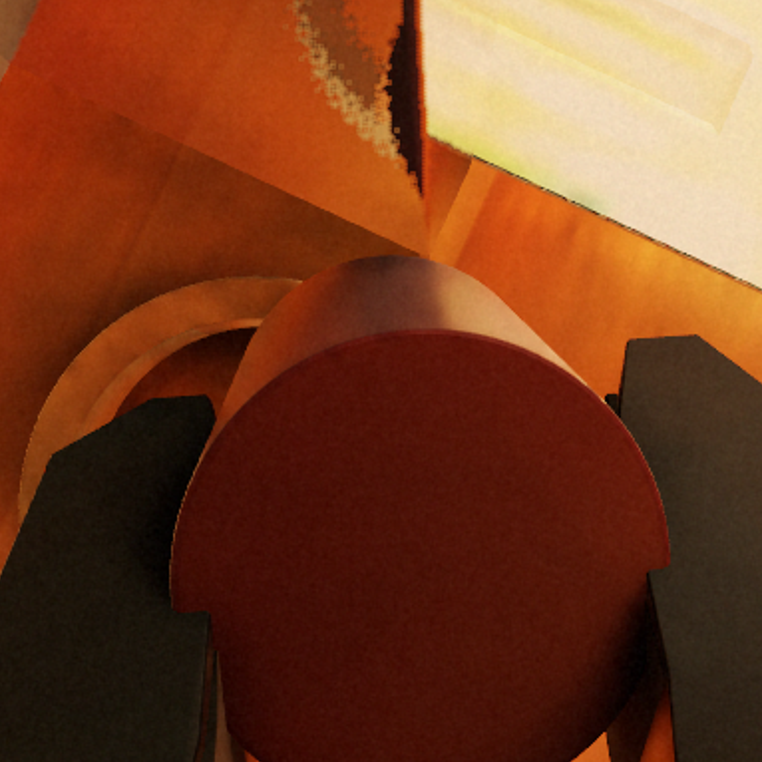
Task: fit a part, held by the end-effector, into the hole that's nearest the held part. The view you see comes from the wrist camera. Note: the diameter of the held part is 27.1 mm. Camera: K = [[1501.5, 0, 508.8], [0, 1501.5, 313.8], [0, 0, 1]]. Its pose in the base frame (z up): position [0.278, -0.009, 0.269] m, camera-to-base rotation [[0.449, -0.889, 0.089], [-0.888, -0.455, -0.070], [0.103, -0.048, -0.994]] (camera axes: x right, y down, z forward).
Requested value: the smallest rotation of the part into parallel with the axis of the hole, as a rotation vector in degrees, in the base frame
[-5, 8, 0]

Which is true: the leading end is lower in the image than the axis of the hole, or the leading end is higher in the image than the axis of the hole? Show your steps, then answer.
Leading end at (391, 409), hole at (252, 504)
Gap along the axis ≈ 3.5 mm
Pushed straight in, it lands at (390, 409)
Its miss has a component of 94.2 px up in the image
Scale that way ≈ 11.27 px/mm
Offset = 94.2 / 11.27 = 8.4 mm
Answer: higher

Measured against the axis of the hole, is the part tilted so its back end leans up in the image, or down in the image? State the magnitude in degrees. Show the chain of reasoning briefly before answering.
Leading end at (391, 409)
50 mm back along its center line: (424, 574)
If it were straight, that would be at (414, 424)
The difference has a component of 151.3 px down in the image
At about 18.51 px/mm, that's 151.3 / 18.51 = 8.2 mm
Its back end leans asin(8.2 / 50) = 9° that way, so its leading end points up in the image
Answer: down, 9°

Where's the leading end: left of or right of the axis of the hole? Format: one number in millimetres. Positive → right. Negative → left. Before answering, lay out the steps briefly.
Leading end at (391, 409), hole at (252, 504)
Gap along the axis ≈ 3.5 mm
Pushed straight in, it lands at (390, 409)
Its miss has a component of 137.5 px right
Scale that way ≈ 11.32 px/mm
Offset = 137.5 / 11.32 = 12.1 mm
Answer: 12.1

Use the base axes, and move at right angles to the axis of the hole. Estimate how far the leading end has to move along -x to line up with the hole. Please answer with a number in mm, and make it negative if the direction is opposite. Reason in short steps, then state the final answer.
Move right ≈ -12.1 mm, along [0.45, -0.89, 0.00]
Move down in the image ≈ 8.4 mm, along [-0.89, -0.45, 0.00]
x: -12.1 × 0.45 + 8.4 × -0.89 = -12.9 mm
Answer: 12.9

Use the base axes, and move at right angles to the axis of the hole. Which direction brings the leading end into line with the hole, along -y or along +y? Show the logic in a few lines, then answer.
Move right ≈ -12.1 mm, along [0.45, -0.89, 0.00]
Move down in the image ≈ 8.4 mm, along [-0.89, -0.45, 0.00]
y: -12.1 × -0.89 + 8.4 × -0.45 = 7.0 mm
Answer: +y

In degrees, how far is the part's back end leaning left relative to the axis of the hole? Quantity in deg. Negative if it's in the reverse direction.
-1

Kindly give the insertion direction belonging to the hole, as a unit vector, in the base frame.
[0.00, 0.00, -1.00]
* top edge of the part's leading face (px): (393, 254)
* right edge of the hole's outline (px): (439, 502)
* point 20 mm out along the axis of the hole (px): (234, 524)
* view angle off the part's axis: 11°
